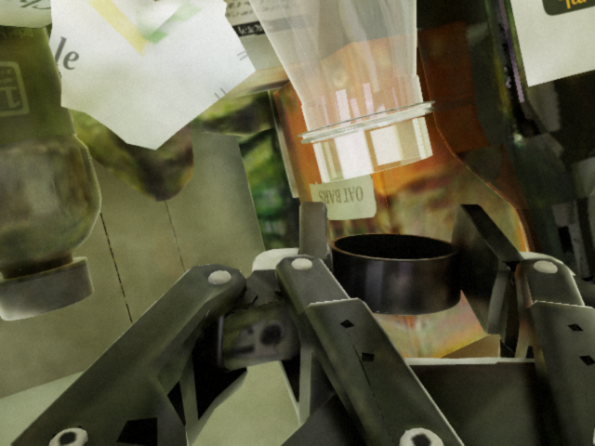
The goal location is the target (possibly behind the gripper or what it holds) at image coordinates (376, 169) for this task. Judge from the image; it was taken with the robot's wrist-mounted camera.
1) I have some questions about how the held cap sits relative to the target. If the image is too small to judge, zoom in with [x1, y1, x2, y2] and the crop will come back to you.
[310, 110, 540, 340]
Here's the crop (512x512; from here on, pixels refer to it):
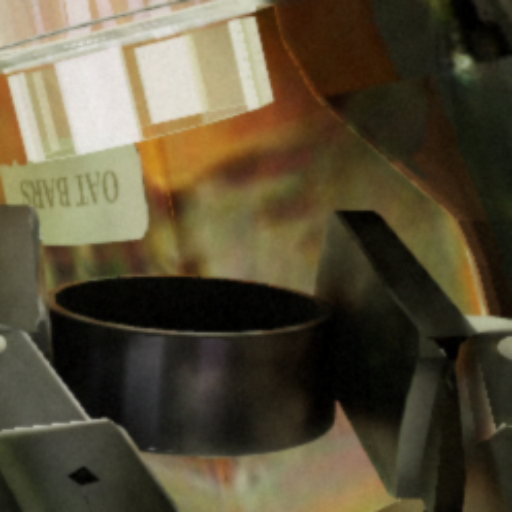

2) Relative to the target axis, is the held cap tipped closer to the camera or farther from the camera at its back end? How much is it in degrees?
2° farther

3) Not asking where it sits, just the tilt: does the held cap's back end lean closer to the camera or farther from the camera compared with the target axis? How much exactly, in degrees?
2° farther

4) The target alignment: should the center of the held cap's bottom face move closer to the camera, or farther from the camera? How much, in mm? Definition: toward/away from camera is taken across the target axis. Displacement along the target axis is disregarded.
Hard to tell from this view: probably between 2.0 mm farther and 24.0 mm farther. A closer look or another angle would help.

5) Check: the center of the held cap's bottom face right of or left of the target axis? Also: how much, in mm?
0.1 mm right
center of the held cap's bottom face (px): (186, 299)
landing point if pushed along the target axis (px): (149, 134)
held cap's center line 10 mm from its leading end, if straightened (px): (202, 371)
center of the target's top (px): (148, 132)

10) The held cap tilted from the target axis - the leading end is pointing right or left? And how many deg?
14° right
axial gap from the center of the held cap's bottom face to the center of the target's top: 22.3 mm
